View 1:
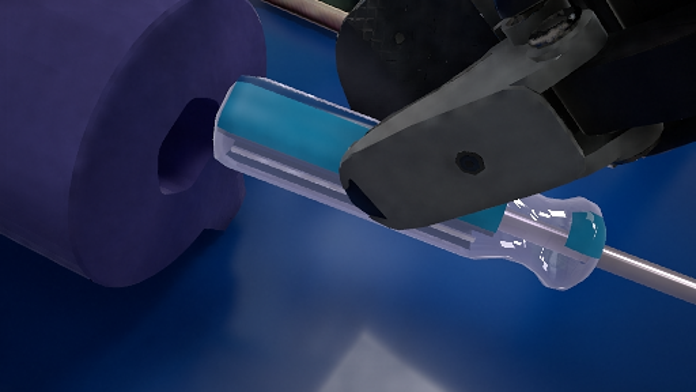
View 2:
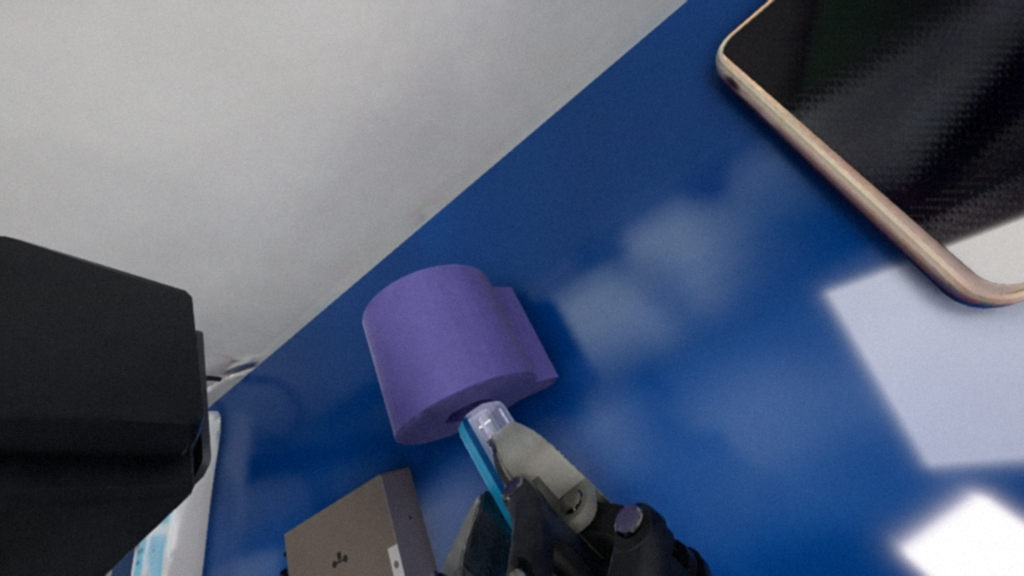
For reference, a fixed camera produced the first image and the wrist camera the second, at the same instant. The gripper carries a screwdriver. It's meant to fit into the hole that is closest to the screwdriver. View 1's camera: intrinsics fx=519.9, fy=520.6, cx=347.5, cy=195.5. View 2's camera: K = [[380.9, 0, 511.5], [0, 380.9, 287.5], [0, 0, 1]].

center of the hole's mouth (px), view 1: x=190, y=146
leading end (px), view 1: x=225, y=114
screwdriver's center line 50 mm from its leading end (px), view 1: x=428, y=190
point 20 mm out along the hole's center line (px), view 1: x=267, y=181
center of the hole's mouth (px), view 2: x=470, y=411
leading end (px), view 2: x=477, y=411
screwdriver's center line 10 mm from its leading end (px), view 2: x=488, y=430
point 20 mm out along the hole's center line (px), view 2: x=486, y=452
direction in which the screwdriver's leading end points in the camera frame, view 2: [-0.54, -0.70, 0.46]
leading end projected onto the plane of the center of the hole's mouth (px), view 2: x=474, y=403
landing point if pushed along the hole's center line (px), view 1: x=211, y=108
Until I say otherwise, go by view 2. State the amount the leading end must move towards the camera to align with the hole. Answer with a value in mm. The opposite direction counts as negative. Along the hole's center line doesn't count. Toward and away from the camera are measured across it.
-9.8
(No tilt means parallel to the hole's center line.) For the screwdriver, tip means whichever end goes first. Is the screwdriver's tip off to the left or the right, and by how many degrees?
The left, 8°
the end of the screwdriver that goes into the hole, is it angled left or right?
left
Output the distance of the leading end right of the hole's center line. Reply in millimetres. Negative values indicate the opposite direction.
2.9
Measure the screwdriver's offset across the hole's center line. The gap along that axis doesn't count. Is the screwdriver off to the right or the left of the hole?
It's off to the right.
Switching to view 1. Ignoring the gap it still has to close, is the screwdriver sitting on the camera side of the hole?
No
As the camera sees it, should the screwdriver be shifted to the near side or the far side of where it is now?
the near side
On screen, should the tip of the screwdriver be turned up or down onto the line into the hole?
up
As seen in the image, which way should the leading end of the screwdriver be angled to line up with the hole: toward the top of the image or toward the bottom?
top
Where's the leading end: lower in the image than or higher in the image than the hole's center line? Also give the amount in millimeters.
higher, 10.0 mm
